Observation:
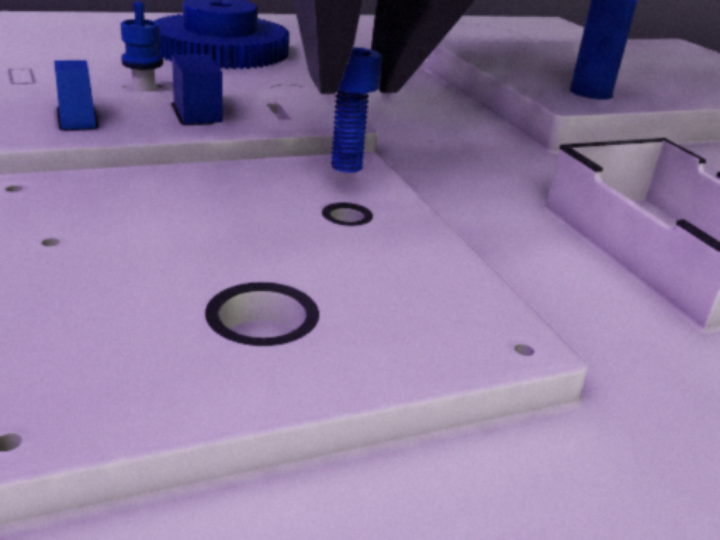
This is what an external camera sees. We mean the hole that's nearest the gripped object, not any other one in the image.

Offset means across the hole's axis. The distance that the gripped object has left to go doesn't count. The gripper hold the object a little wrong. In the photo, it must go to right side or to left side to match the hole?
Right side

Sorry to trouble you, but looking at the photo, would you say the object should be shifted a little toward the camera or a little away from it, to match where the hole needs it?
toward

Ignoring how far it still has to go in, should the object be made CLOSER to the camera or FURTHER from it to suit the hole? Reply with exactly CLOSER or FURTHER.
CLOSER

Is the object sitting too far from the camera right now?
Yes
